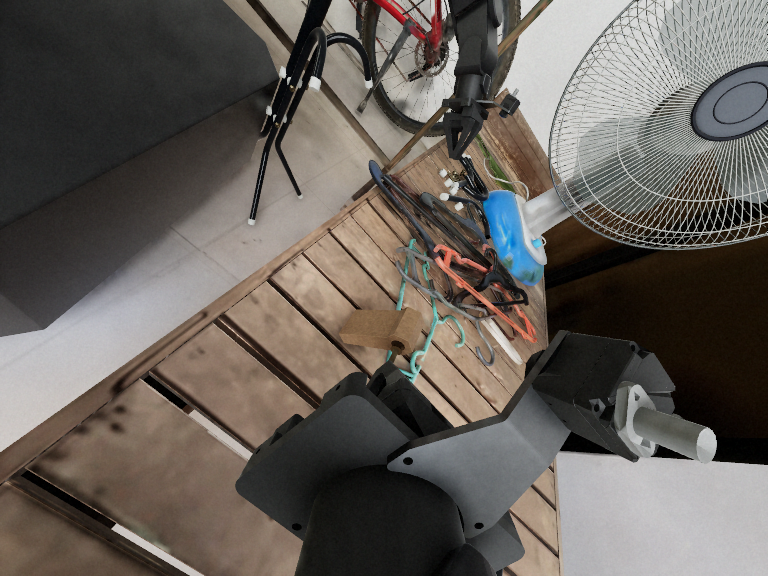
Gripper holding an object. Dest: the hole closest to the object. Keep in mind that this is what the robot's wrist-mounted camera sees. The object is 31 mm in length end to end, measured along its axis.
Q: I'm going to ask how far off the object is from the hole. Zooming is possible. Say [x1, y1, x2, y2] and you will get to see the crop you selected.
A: [340, 300, 440, 400]
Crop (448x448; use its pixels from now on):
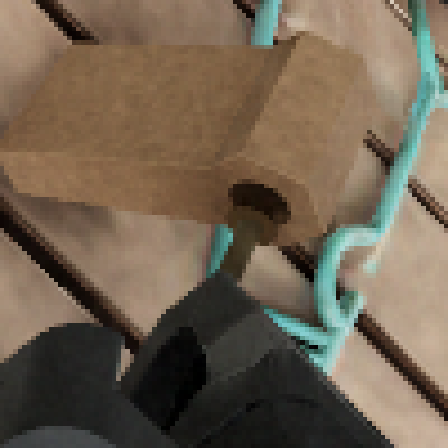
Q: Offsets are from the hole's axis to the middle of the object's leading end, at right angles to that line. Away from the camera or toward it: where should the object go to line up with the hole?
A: Toward it
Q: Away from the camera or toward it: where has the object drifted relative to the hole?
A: Away from it
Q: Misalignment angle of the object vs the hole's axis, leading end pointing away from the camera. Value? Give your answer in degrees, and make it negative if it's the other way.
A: 5
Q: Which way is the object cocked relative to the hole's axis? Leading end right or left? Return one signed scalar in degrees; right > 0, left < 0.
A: 0
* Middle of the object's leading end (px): [256, 215]
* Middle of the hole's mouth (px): [260, 203]
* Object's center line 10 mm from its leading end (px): [238, 254]
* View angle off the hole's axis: 56°
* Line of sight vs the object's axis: 52°
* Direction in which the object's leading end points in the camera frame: [0.38, -0.54, 0.75]
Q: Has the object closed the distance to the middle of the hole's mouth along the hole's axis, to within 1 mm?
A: Yes
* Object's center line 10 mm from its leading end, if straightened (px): [236, 257]
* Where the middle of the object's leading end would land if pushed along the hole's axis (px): [257, 213]
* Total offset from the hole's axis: 3.1 mm
